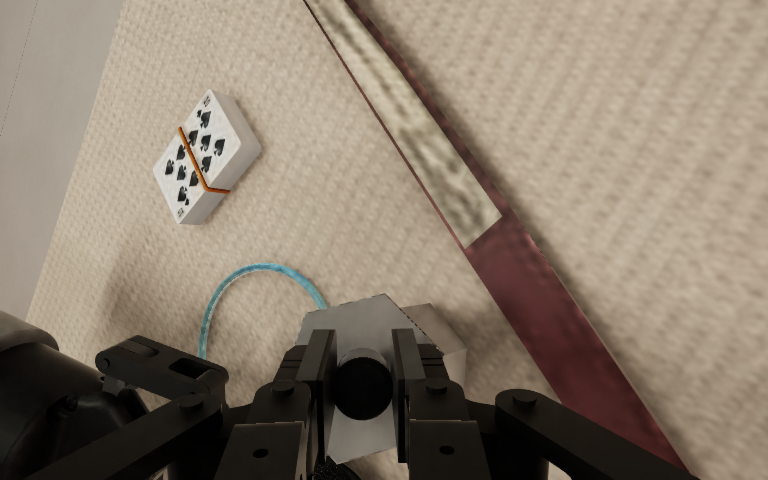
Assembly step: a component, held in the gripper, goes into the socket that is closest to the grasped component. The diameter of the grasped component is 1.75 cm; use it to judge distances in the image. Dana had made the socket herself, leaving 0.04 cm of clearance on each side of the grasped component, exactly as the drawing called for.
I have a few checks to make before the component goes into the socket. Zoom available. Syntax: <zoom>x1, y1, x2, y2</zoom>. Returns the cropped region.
<zoom>300, 320, 400, 420</zoom>
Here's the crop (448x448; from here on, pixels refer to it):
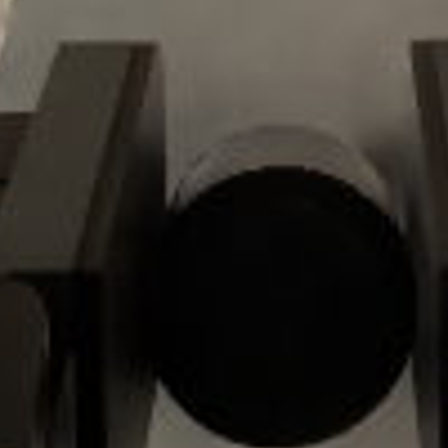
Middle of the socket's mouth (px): (278, 243)
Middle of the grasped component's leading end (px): (282, 239)
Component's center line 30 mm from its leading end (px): (280, 307)
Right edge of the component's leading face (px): (396, 239)
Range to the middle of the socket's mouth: 18.3 cm
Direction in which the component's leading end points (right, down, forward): [-0.04, 0.12, 0.99]
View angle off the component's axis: 8 deg
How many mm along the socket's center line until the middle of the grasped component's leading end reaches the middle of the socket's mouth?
Hard to tell when looking along the axis: probably 0 to 14 mm. A side view would settle it.
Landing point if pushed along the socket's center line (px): (283, 241)
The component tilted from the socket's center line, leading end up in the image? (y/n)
Yes
